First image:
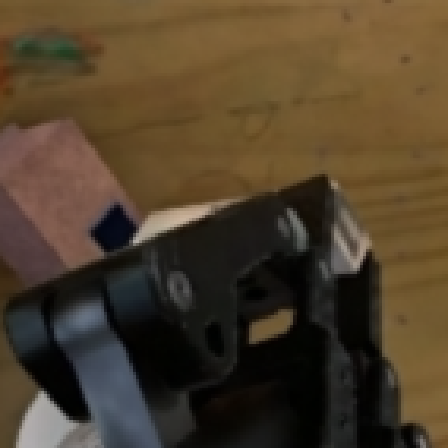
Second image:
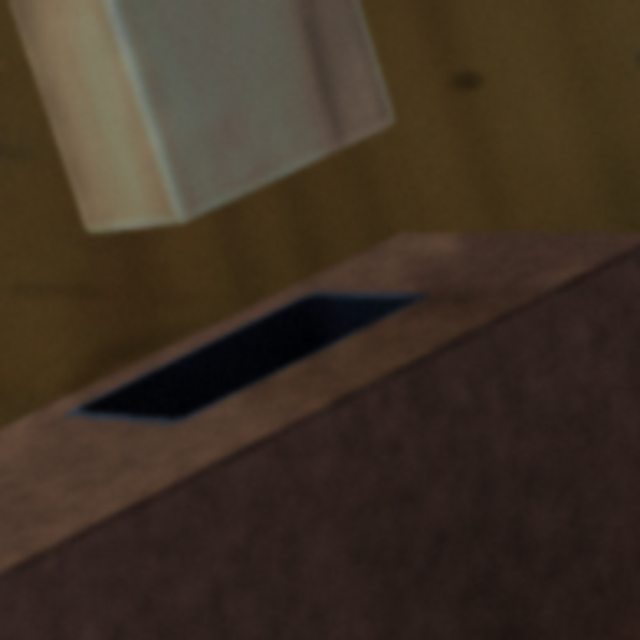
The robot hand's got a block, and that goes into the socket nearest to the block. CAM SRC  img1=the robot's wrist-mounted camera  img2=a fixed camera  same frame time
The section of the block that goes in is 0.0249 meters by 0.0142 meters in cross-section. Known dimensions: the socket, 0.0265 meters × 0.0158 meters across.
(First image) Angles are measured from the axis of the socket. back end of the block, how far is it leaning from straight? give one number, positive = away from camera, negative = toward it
+2°
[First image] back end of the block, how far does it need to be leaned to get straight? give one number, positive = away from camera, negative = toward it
-2°
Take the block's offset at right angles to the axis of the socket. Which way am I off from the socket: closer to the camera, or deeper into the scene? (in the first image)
Deeper into the scene.
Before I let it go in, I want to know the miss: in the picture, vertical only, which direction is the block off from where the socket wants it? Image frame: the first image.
Down
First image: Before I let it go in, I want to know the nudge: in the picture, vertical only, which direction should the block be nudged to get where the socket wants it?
Up
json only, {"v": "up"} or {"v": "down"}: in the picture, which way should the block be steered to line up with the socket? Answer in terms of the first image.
{"v": "up"}
